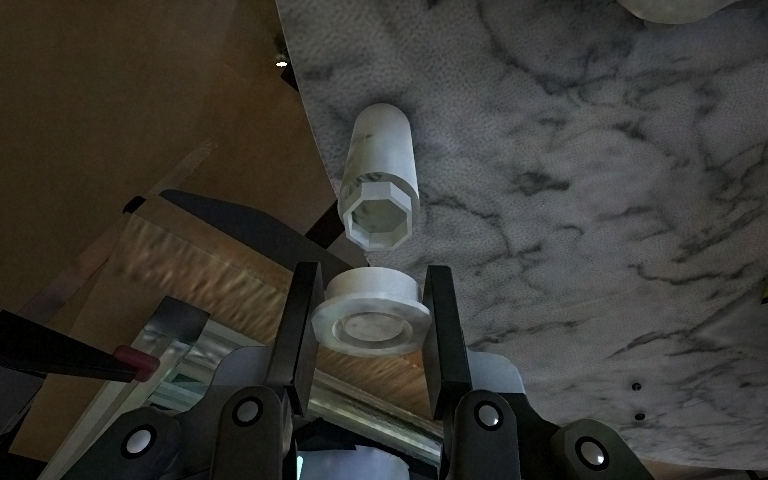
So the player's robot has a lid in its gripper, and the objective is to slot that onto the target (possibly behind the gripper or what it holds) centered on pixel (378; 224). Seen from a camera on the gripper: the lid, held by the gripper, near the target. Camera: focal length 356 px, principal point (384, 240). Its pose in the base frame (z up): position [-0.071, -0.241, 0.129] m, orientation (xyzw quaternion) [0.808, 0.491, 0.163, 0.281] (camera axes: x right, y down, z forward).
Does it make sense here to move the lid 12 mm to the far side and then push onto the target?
No. That move goes the wrong way. Tilt the lid's tail end 11° to the near side, pivoting on its leading end. Move the lid 12 mm to the near side. Then push it straight on.
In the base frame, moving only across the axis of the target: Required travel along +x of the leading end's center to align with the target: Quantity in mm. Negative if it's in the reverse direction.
-10
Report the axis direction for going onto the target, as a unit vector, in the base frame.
[0.00, 0.00, -1.00]
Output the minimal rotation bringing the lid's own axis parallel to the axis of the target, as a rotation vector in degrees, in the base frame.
[-5, -10, 0]
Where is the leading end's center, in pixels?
(374, 294)
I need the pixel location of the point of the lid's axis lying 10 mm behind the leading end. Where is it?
(372, 325)
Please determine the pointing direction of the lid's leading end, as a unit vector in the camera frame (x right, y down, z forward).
[0.01, -0.76, 0.65]
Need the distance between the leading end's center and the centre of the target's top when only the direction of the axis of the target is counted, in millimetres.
19 mm
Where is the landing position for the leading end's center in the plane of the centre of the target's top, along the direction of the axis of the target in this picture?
(375, 254)
